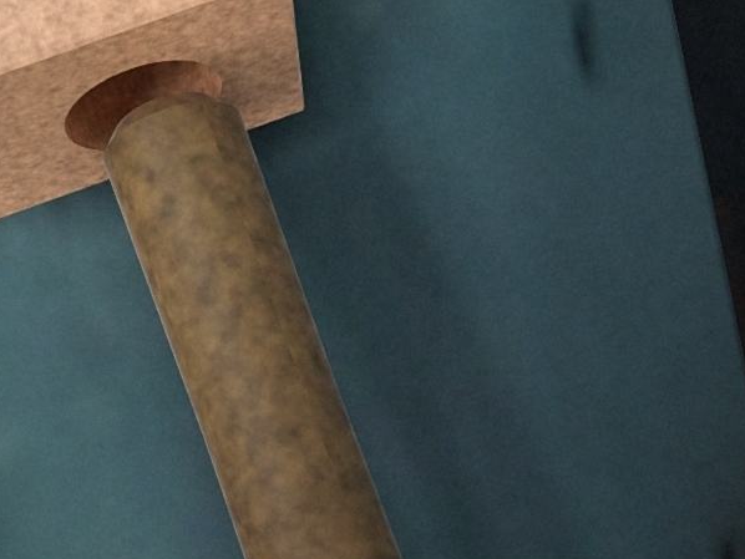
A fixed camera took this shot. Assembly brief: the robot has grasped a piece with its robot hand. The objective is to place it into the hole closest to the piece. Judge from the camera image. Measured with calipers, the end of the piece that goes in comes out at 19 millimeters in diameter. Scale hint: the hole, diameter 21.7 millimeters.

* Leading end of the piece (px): (165, 120)
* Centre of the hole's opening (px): (144, 107)
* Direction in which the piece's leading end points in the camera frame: [-0.34, -0.89, 0.31]
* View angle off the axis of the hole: 62°
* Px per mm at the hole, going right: 7.5
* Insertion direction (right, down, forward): [-0.33, -0.88, 0.33]
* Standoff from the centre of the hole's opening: 3.0 mm
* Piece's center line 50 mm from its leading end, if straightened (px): (294, 477)
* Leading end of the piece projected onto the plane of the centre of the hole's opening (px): (158, 101)
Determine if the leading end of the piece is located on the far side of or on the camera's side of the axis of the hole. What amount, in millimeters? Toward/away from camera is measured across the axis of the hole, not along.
Camera's side, 0.3 mm
